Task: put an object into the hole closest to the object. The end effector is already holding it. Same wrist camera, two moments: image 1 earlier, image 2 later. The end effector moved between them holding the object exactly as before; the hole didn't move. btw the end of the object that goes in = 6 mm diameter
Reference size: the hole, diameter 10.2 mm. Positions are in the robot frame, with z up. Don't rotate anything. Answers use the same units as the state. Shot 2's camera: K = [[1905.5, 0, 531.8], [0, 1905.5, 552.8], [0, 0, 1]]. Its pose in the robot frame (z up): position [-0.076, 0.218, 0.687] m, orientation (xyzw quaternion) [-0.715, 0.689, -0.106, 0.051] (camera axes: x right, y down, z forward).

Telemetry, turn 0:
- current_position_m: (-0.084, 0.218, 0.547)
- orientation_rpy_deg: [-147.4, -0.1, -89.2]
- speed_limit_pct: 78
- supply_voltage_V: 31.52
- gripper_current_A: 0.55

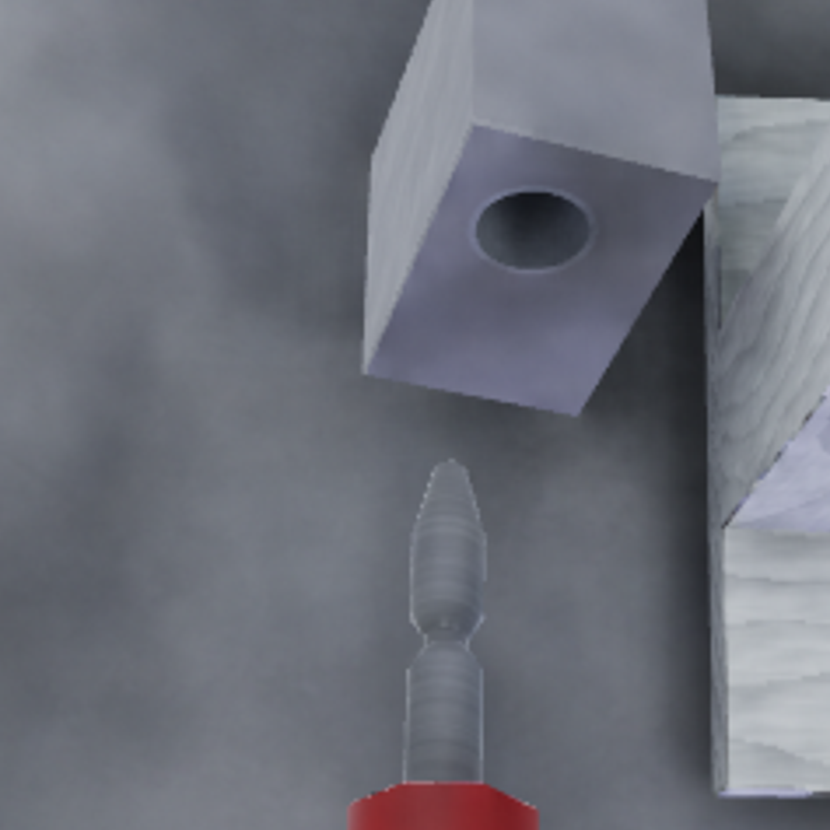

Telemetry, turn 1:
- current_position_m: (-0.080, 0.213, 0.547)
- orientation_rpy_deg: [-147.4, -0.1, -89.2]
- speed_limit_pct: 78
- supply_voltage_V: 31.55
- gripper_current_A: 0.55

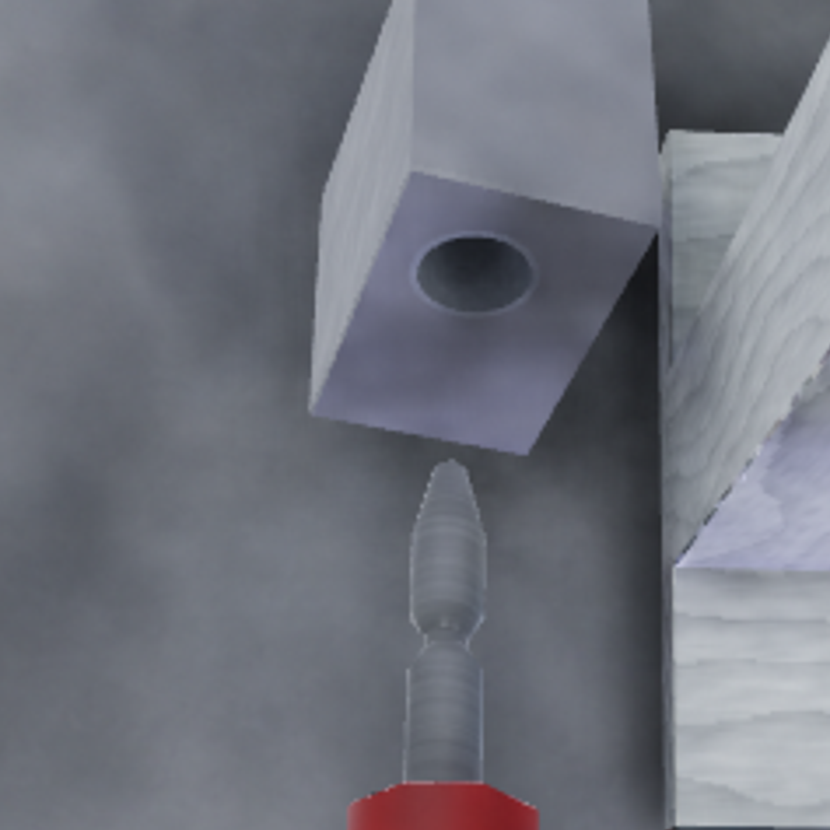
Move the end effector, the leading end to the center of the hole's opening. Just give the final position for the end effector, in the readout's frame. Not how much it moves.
(-0.061, 0.211, 0.543)
